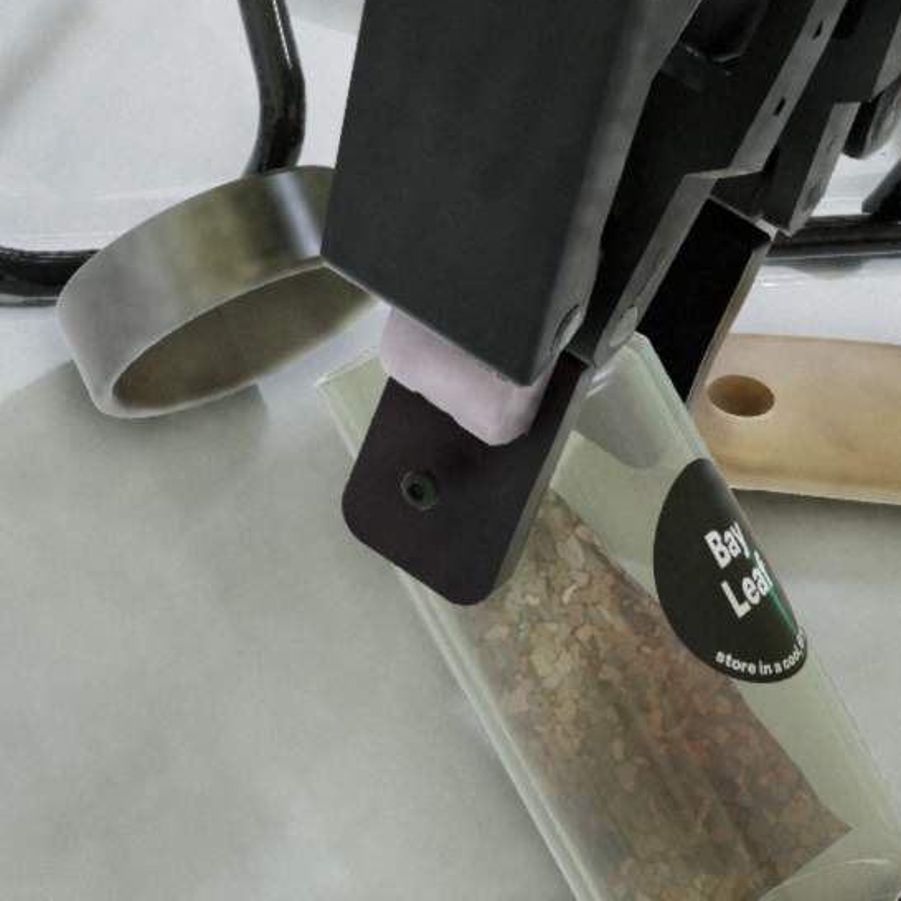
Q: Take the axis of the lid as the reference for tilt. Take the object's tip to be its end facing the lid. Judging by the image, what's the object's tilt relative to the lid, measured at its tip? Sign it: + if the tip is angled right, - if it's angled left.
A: -3°
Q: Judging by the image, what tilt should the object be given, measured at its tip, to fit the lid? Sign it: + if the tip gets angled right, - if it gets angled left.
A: 3°
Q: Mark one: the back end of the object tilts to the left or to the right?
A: right
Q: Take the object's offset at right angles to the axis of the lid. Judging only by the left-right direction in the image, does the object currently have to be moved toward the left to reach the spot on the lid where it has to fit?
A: Yes
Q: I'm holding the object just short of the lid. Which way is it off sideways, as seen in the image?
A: Right.
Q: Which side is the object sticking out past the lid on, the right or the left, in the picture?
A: right
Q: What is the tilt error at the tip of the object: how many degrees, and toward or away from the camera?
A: 17° toward the camera
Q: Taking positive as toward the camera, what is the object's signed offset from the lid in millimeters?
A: +11.1 mm
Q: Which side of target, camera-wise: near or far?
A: Near.
